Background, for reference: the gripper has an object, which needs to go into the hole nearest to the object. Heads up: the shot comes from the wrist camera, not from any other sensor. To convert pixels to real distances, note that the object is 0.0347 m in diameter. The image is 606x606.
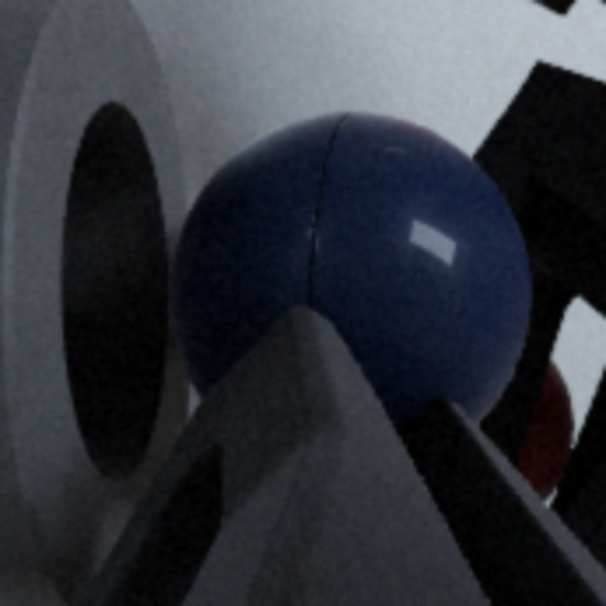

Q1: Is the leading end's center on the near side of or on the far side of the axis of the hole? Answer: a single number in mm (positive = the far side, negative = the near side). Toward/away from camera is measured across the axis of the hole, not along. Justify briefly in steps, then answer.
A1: Leading end at (179, 284), hole at (121, 287)
Gap along the axis ≈ 4.0 mm
Pushed straight in, it lands at (139, 286)
Its miss has a component of 18.0 px to the far side
Scale that way ≈ 2.84 px/mm
Offset = 18.0 / 2.84 = 6.3 mm
Answer: 6.3

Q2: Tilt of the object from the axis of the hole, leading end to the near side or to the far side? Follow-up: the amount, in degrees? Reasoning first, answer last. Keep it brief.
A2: If it were straight, the object would be seen about 76° from end-on
It's seen about 71° from end-on
Its back end leans 76 - 71 = 5° to the near side, so its leading end points to the far side
Answer: 5 degrees to the far side

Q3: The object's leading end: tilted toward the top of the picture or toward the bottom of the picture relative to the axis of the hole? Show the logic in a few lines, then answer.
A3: Leading end at (179, 284)
30 mm back along its center line: (480, 295)
If it were straight, that would be at (481, 269)
The difference has a component of 25.5 px toward the bottom of the picture
At about 10.53 px/mm, that's 25.5 / 10.53 = 2.4 mm
Its back end leans asin(2.4 / 30) = 5° that way, so its leading end points toward the top of the picture
Answer: up
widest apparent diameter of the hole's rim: 382 px
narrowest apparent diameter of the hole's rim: 107 px
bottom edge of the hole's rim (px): (125, 481)
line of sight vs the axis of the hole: 74 degrees
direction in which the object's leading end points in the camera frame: [-0.98, 0.00, 0.18]
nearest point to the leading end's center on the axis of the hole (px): (163, 285)
